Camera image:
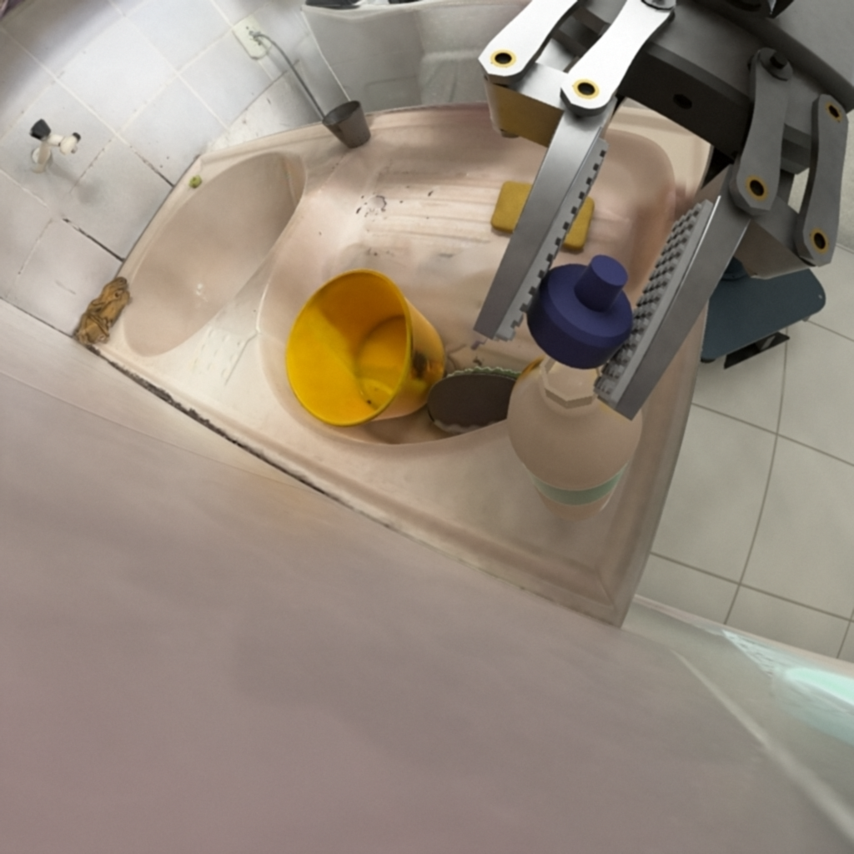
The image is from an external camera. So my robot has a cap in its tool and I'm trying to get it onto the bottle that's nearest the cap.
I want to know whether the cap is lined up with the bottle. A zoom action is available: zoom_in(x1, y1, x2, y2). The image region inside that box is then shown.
zoom_in(440, 210, 670, 440)
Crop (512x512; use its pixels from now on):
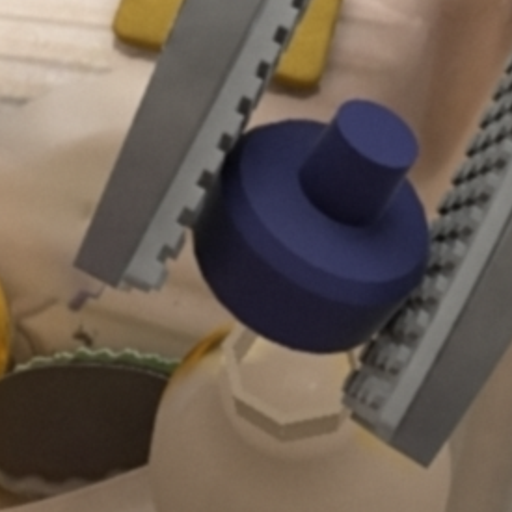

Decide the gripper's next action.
Swing the cap's top 25° left and 6° closer to the camera, pivoting on its bottom. Shift the cap 1 mm left and 2 mm closer to the camera. Then push it straight on.

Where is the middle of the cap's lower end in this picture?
[295, 260]

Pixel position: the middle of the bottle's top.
[294, 355]

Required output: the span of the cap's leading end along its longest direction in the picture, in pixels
218 px

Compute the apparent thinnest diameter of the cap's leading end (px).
153 px

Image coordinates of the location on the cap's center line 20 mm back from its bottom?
[369, 145]

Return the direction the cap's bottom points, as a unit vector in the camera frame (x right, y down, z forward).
[-0.10, 0.38, 0.92]

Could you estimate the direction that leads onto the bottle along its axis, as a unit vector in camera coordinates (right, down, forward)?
[0.34, 0.30, 0.89]

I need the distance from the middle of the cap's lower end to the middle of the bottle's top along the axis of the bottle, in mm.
20 mm

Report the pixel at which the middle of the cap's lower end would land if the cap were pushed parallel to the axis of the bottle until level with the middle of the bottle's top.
[299, 338]

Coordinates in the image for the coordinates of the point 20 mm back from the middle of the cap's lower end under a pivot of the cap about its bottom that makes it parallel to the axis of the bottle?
[285, 154]

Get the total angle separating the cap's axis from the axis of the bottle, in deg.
26°
